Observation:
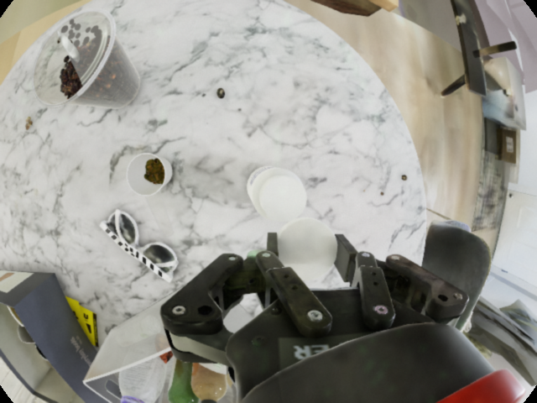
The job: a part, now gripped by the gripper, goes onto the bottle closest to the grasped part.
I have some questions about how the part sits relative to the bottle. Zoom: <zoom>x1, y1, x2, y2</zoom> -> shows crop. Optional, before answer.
<zoom>200, 120, 390, 310</zoom>
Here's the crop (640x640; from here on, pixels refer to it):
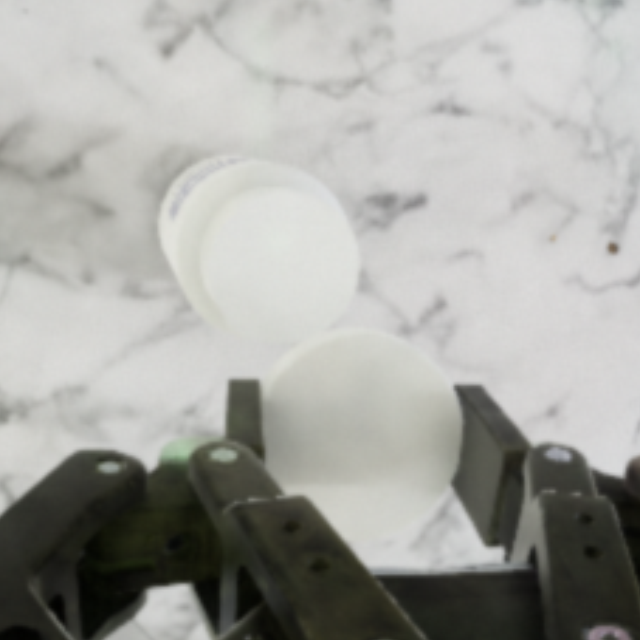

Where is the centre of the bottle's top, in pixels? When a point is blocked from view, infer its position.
(286, 269)

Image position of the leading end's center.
(351, 428)

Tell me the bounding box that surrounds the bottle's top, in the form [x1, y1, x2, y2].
[209, 191, 360, 344]

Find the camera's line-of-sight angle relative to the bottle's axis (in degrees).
18

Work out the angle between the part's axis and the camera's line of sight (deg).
17

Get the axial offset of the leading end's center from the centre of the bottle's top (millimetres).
34.1

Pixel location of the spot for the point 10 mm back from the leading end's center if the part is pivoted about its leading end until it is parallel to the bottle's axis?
(365, 445)

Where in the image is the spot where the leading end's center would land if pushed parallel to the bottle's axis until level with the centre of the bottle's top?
(311, 380)

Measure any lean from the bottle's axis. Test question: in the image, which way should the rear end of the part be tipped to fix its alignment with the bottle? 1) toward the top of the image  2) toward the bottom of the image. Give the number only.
2

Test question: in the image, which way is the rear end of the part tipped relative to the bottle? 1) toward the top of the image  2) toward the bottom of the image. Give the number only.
1

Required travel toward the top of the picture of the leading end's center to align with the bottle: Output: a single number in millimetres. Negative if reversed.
30.9

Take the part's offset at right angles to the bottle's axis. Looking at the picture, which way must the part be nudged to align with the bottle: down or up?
Up

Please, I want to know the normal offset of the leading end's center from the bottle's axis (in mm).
31.8
